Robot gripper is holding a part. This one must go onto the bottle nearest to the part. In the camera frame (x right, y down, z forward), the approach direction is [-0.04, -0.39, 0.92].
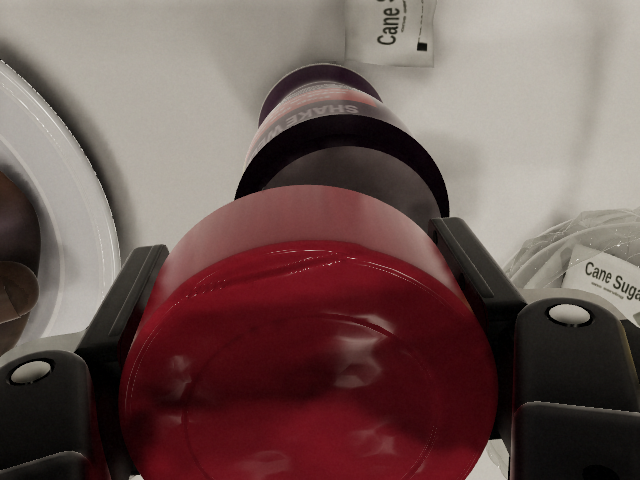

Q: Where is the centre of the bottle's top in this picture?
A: (345, 242)
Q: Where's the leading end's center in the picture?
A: (305, 330)
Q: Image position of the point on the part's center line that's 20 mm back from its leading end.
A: (311, 412)
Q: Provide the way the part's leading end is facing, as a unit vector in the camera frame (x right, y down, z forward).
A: [-0.06, -0.40, 0.91]
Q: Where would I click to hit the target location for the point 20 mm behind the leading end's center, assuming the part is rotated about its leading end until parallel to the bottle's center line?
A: (308, 411)
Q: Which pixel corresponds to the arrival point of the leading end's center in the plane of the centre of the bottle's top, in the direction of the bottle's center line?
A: (302, 244)
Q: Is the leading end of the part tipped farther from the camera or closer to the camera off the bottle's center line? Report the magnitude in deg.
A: closer, 1°
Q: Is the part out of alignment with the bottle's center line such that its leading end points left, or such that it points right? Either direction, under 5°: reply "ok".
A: ok
